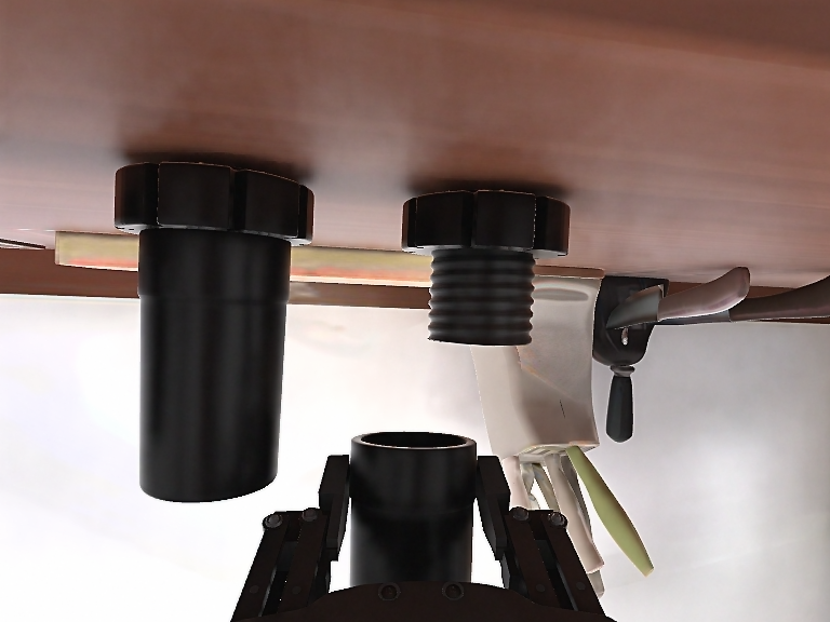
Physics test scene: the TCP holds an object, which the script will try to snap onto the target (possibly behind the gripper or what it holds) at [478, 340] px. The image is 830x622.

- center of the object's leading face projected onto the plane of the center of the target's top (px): [418, 338]
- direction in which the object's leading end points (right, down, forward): [0.02, -0.99, 0.10]
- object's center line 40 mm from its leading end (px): [410, 560]
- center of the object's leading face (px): [413, 439]
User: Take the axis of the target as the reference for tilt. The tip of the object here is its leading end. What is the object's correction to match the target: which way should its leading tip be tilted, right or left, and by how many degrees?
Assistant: Right, 1.6 degrees
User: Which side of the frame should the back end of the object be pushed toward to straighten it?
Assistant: Left
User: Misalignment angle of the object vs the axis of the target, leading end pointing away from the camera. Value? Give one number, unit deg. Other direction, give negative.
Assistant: 7.7
